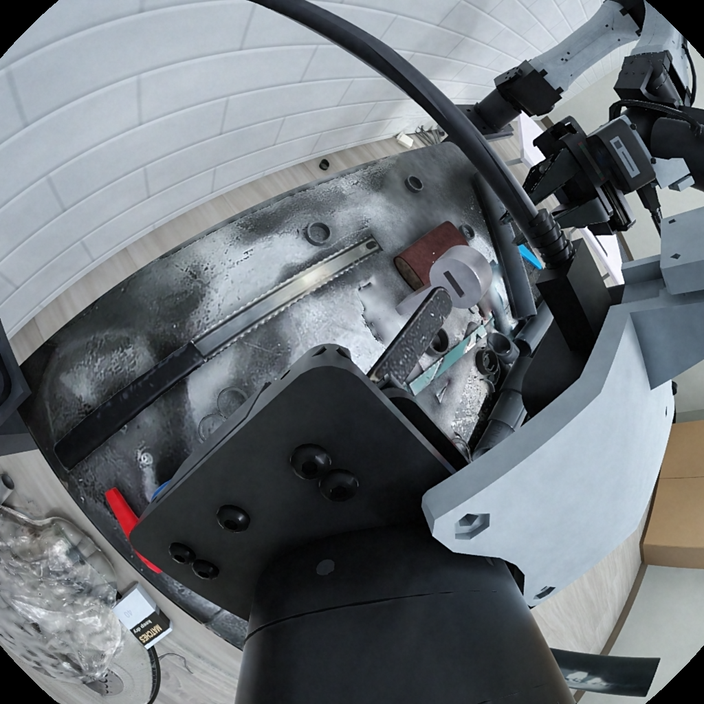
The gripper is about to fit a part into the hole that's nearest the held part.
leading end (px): (447,293)
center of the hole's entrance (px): (454,284)
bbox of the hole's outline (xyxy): [442, 270, 466, 298]
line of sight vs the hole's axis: 42°
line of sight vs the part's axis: 44°
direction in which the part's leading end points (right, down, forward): [0.58, -0.68, 0.46]
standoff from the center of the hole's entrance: 16.0 mm
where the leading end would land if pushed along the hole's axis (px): (457,281)
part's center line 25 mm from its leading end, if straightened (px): (428,313)
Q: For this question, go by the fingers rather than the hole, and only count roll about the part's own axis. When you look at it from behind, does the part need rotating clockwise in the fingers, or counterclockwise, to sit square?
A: counterclockwise
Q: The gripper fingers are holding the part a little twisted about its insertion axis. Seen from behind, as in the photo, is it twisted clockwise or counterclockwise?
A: Clockwise
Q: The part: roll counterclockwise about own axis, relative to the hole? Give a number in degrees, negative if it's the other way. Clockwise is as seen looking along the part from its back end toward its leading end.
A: -10
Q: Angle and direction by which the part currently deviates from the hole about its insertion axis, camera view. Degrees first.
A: 10° clockwise
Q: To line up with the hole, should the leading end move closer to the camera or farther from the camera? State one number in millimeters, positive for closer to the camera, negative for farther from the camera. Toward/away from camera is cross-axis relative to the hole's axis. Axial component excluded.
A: -4.1
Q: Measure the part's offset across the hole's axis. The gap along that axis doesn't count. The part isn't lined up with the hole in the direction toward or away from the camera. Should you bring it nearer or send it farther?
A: Farther
